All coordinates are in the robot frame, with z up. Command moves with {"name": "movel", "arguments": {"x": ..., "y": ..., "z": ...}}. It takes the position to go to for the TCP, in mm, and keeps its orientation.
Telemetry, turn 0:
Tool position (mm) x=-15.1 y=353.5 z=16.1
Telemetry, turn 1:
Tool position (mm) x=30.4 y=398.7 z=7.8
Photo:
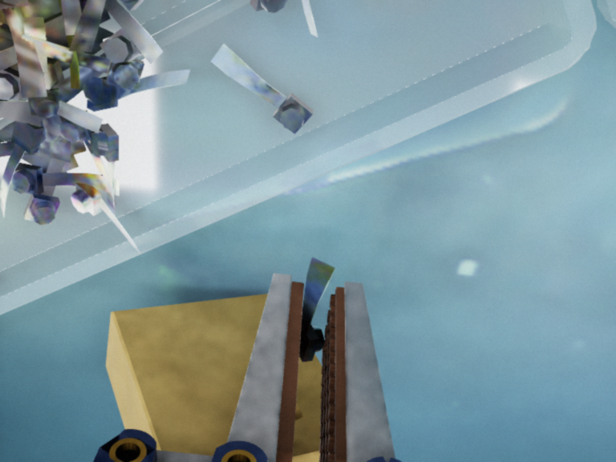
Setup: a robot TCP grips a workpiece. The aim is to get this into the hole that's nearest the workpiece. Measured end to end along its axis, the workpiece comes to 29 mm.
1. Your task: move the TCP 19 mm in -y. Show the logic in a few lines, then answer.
Now at x=30.4 y=398.7 z=7.8
Move by x=0.0 y=-19.0 z=0.0
x: 30.4 + 0.0 = 30.4
y: 398.7 - 19.0 = 379.7
z: 7.8 + 0.0 = 7.8
So: {"name": "movel", "arguments": {"x": 30.4, "y": 379.7, "z": 7.8}}
